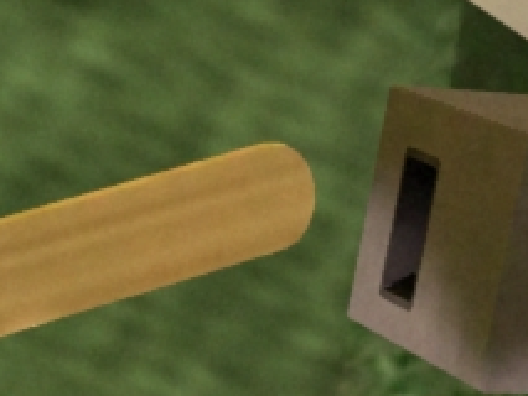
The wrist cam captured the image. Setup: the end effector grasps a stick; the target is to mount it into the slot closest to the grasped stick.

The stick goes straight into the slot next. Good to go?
No. Swing the stick's rear end 17° toward the top of the picture, pivoting on its leading end. Twist it 4° clockwise, as seen from its rear end. Shift the stick 3.5 mm toward the bottom of the picture and 3.8 mm further from the camera. Then slide it straight in.
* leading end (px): [310, 185]
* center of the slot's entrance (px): [409, 229]
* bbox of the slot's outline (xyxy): [381, 155, 437, 303]
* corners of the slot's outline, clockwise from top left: [407, 155], [437, 167], [411, 303], [381, 287]
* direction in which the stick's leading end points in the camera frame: [0.90, -0.27, 0.33]
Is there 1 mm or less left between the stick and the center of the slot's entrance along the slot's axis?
no
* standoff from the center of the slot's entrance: 13.2 mm
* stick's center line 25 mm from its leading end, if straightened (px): [55, 172]
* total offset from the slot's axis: 5.2 mm
